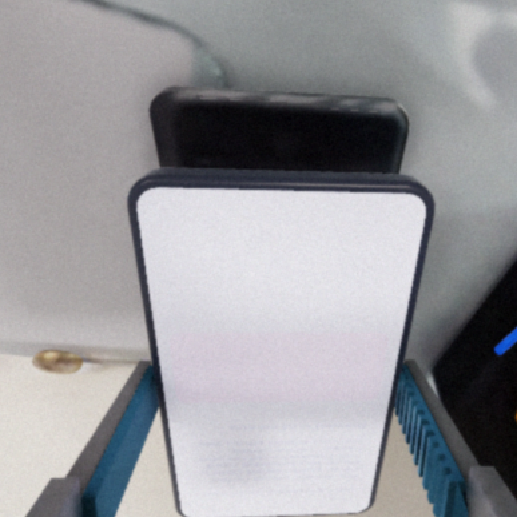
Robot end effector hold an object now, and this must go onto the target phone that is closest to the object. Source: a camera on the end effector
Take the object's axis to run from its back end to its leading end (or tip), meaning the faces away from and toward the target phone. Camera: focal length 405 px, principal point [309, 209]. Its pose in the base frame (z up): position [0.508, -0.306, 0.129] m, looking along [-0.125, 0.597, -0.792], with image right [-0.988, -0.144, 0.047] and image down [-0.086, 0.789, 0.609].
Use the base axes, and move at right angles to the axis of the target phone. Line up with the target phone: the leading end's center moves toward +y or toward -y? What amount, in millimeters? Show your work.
Move to the right ≈ -0.1 mm, along [-1.00, -0.09, 0.00]
Move away from the viewer ≈ 4.2 mm, along [-0.09, 1.00, 0.00]
y: -0.1 × -0.09 + 4.2 × 1.0 = 4.2 mm
So: 4.2 mm +y
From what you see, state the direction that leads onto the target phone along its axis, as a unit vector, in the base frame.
[0.00, 0.00, -1.00]
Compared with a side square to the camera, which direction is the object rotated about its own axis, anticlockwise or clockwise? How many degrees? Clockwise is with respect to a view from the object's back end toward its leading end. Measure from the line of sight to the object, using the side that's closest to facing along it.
1° clockwise
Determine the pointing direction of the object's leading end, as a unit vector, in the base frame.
[-0.02, 0.20, -0.98]
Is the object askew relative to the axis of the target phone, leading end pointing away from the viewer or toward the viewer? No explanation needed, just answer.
Away
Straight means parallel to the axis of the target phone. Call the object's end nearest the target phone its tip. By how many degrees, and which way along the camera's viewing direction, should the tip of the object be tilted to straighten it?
12° toward the camera
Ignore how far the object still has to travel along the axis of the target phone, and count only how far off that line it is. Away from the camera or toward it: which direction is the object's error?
Toward the camera.
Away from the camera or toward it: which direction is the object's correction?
Away from the camera.
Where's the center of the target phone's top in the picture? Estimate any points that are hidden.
[280, 293]
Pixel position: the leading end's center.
[280, 372]
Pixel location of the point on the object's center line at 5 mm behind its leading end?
[280, 383]
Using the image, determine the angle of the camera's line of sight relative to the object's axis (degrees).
48
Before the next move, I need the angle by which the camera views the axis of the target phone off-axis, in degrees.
49
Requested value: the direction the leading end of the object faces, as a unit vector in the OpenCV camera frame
[-0.06, -0.44, 0.90]
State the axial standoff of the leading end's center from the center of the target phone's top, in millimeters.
39.7
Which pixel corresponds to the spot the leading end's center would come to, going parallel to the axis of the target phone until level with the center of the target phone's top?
[281, 286]
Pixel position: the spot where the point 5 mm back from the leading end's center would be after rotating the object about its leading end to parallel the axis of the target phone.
[280, 385]
